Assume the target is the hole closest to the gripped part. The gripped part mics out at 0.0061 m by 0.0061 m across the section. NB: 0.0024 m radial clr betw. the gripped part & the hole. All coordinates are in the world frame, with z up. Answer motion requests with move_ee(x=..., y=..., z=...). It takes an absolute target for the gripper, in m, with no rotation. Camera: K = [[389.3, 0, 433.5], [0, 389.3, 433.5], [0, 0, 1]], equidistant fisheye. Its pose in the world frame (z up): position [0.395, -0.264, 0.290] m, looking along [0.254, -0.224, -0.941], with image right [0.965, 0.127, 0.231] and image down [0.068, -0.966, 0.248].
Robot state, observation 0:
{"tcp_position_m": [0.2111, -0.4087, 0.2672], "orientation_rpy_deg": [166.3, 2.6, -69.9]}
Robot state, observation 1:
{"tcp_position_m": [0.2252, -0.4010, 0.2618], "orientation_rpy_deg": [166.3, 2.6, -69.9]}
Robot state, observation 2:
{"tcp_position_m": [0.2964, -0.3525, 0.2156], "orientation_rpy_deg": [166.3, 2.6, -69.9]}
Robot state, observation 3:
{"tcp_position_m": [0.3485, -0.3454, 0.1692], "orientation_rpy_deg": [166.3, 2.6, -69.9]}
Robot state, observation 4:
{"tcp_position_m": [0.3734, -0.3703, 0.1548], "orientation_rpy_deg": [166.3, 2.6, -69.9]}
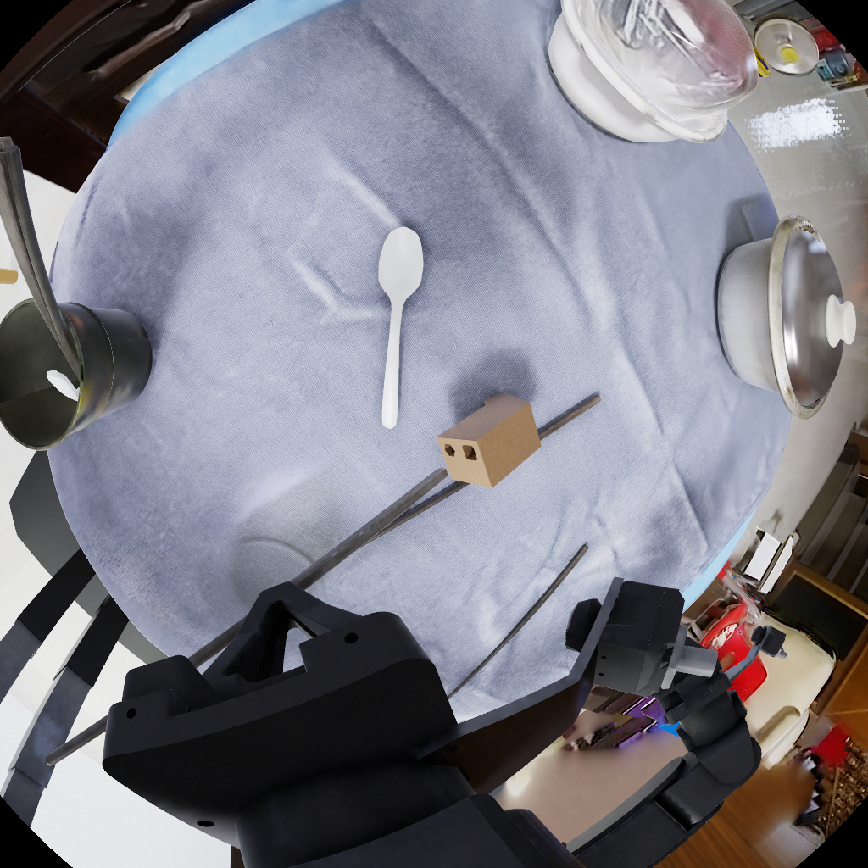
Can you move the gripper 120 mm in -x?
move_ee(x=0.2534, y=-0.3703, z=0.1548)
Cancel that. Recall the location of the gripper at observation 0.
[0.2111, -0.4087, 0.2672]
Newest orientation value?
[166.3, 2.6, -69.9]
